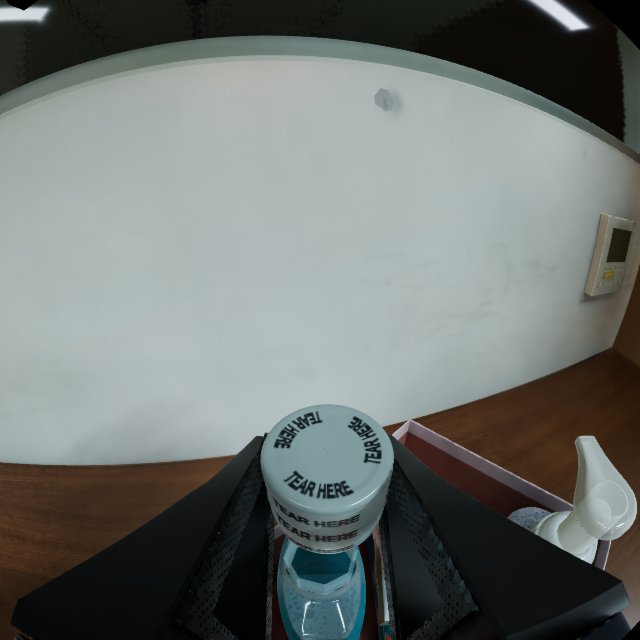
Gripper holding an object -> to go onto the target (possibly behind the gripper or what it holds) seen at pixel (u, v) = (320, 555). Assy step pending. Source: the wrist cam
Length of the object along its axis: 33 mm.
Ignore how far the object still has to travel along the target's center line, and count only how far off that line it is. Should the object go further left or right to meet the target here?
left
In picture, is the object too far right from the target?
Yes
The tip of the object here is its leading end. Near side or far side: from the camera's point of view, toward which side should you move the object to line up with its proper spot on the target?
Near side
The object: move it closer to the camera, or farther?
Closer
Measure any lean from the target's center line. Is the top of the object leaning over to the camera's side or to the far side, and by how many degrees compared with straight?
To the camera's side, 6 degrees.
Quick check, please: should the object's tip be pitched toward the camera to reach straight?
Yes
